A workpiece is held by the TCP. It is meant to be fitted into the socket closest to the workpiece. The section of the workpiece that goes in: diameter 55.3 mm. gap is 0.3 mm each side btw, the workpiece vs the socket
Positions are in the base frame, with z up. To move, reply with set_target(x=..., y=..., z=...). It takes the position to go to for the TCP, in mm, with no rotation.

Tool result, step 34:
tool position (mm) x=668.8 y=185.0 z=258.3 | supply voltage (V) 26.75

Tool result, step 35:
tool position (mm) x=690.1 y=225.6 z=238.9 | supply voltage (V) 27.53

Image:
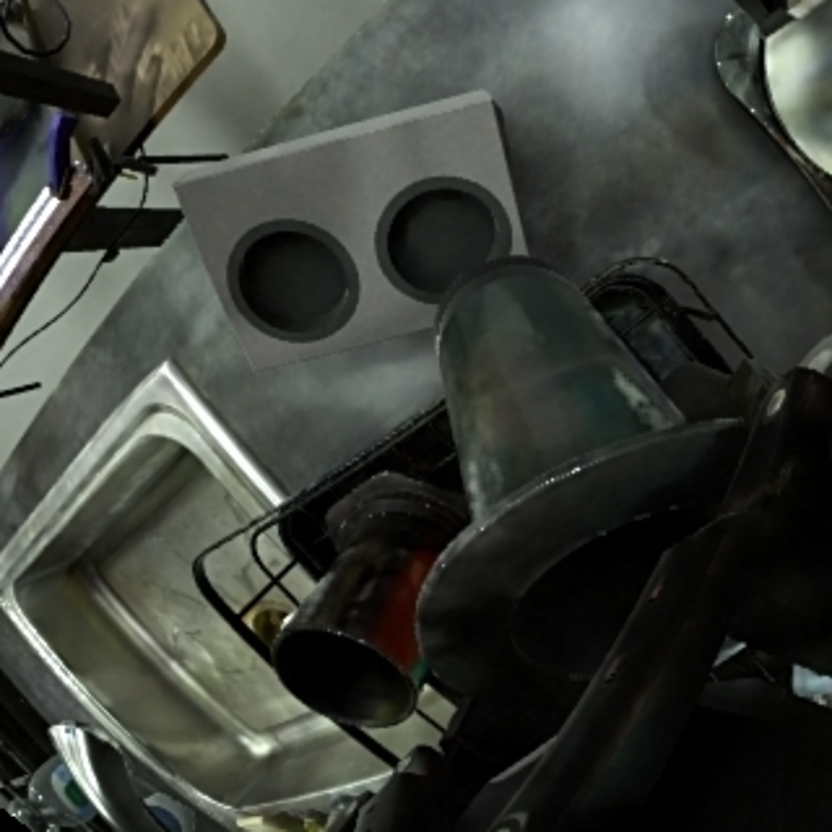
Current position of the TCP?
x=690.1 y=225.6 z=238.9
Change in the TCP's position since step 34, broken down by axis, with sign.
x=21.3 y=40.6 z=-19.4
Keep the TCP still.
set_target(x=690.1, y=225.6, z=238.9)
